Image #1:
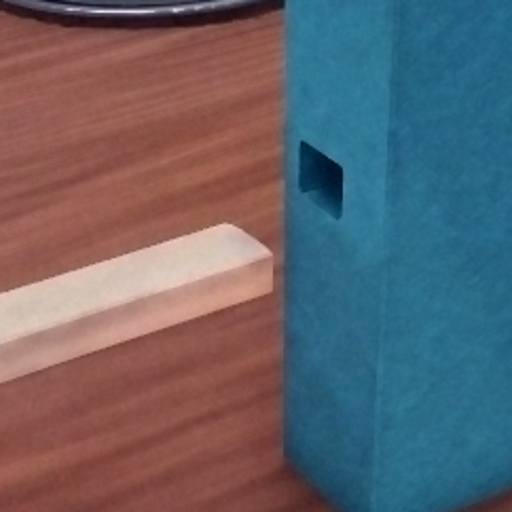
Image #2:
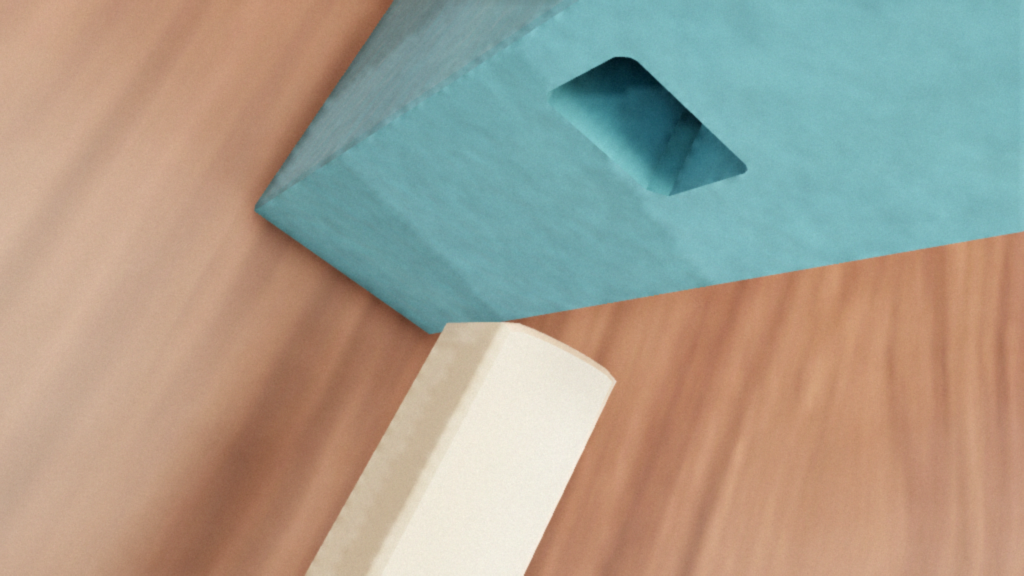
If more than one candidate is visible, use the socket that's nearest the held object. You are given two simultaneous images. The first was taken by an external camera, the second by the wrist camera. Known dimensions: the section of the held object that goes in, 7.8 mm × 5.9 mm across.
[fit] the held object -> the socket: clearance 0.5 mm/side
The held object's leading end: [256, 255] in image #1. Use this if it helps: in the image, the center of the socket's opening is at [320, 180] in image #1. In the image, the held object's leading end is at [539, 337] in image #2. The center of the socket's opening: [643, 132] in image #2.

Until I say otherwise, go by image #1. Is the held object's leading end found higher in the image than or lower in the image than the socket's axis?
lower
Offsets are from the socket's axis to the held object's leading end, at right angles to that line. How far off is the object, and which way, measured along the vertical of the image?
6 mm toward the bottom
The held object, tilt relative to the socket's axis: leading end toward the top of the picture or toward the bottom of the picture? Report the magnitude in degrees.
up, 1 degree
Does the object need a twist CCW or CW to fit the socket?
It needs a 6° twist CCW.
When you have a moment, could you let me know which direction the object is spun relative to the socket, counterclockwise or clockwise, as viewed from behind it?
Clockwise
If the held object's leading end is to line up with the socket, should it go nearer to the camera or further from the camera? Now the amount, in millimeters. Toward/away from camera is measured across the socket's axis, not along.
nearer, 1 mm
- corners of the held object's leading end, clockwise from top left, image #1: [240, 217], [275, 252], [273, 294], [238, 258]
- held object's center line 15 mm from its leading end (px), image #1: [134, 295]
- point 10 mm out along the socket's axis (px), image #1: [242, 202]
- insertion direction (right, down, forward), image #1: [0.88, -0.27, 0.38]
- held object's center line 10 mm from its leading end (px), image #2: [451, 515]
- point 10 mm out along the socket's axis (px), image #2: [562, 298]
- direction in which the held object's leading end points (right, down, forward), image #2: [0.43, -0.82, 0.37]
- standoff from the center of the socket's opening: 10 mm
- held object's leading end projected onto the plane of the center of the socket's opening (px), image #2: [613, 187]
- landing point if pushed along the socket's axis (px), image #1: [332, 232]
